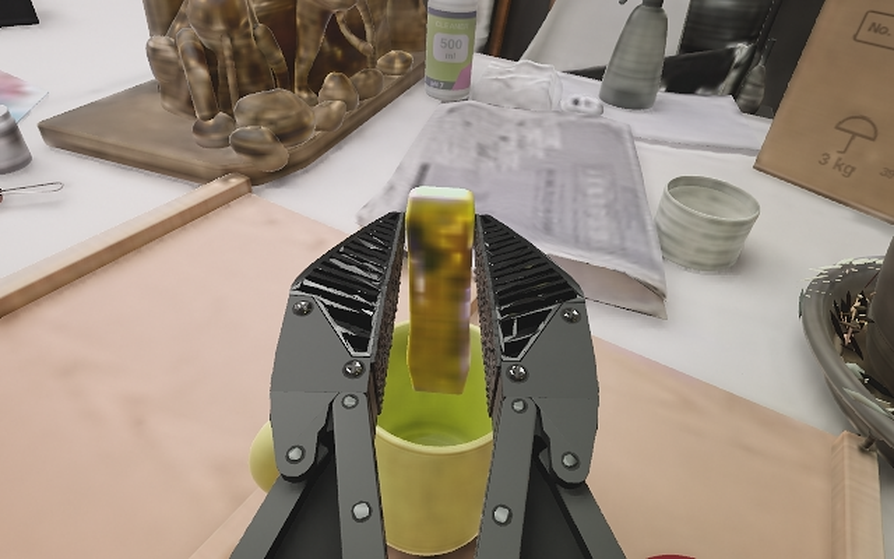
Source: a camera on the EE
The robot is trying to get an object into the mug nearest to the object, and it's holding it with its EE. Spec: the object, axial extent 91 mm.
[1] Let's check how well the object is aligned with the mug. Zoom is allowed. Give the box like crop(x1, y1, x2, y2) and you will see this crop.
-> crop(270, 170, 610, 510)
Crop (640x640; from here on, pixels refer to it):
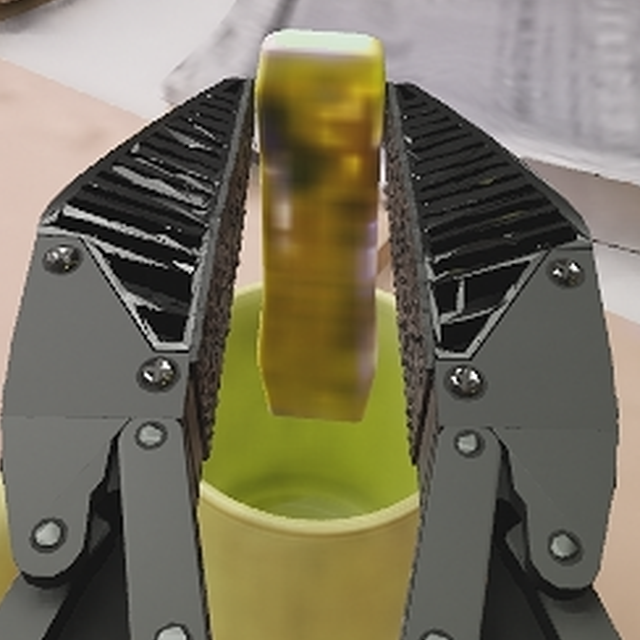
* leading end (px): [317, 408]
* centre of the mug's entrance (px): [315, 386]
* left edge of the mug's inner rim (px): [163, 373]
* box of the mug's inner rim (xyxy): [161, 282, 466, 518]
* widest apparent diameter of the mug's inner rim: 305 px
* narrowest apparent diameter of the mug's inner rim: 237 px
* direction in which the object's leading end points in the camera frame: [-0.01, 0.82, 0.57]
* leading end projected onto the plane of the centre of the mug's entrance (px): [317, 415]
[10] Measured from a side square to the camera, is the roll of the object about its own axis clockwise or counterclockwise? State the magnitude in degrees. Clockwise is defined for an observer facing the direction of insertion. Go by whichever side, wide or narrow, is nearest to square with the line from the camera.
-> clockwise, 6°
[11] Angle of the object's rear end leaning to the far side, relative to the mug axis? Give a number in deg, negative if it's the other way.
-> 4
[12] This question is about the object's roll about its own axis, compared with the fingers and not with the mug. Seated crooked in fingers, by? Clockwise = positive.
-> +6°
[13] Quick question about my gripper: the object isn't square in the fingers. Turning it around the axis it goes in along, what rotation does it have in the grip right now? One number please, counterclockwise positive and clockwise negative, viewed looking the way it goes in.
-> -6°
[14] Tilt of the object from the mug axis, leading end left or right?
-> right
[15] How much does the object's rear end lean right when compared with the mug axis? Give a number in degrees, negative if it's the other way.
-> -3
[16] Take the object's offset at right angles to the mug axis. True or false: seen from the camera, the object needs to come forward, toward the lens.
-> False
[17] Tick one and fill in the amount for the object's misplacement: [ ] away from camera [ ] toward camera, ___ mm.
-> Toward camera, 8.9 mm
